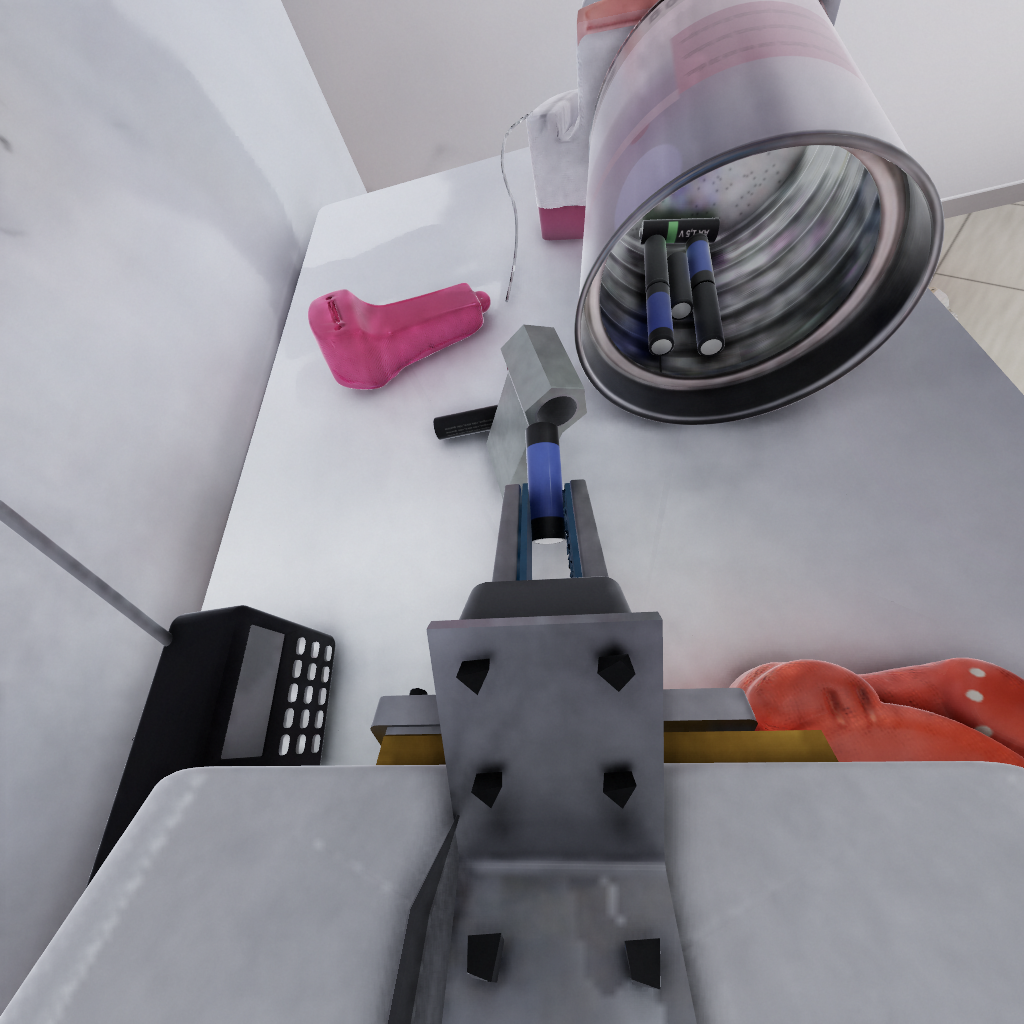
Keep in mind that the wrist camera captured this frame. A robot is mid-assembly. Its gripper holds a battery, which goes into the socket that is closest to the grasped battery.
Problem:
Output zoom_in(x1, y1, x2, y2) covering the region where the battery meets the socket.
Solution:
zoom_in(460, 370, 670, 580)
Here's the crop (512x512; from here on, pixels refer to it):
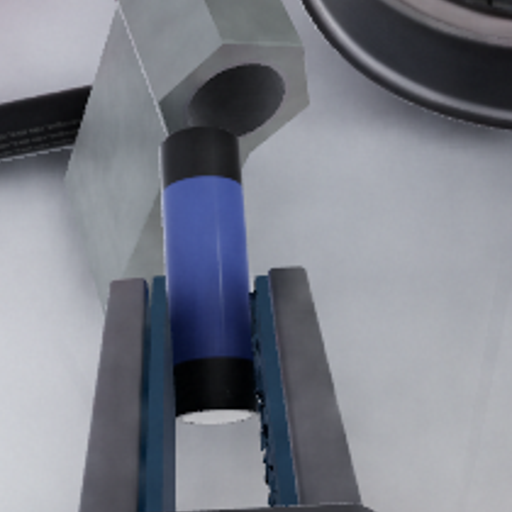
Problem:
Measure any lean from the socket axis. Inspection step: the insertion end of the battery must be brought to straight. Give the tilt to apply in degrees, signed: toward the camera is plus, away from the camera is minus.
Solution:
-11°
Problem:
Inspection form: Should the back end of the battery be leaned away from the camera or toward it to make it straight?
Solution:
The back end should be leaned 11° toward the camera.
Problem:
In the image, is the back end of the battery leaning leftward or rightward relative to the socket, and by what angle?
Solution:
Leftward, 17°
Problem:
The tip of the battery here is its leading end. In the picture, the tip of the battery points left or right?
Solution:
right
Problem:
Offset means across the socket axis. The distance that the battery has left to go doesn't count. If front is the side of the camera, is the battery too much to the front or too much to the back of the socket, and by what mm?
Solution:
Too much to the back, 2.3 mm.
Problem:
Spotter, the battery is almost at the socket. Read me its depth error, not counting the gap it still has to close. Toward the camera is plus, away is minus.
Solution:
-2.3 mm
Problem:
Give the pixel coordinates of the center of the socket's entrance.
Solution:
(236, 103)
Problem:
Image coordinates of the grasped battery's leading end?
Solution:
(198, 136)
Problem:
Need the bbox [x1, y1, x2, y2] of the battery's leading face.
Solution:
[160, 118, 236, 153]
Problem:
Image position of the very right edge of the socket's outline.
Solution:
(284, 81)
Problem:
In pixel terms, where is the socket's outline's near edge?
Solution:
(223, 70)
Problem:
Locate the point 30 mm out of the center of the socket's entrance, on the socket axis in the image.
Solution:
(294, 237)
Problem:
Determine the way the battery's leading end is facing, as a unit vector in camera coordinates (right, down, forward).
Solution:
[-0.04, -0.96, 0.26]
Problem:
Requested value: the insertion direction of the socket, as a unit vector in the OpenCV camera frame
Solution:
[-0.25, -0.83, 0.50]
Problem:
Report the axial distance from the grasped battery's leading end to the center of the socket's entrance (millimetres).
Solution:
1.5
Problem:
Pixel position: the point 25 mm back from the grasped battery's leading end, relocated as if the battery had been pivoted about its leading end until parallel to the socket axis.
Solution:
(242, 247)
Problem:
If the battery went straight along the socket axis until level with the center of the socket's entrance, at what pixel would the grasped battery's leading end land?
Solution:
(196, 130)
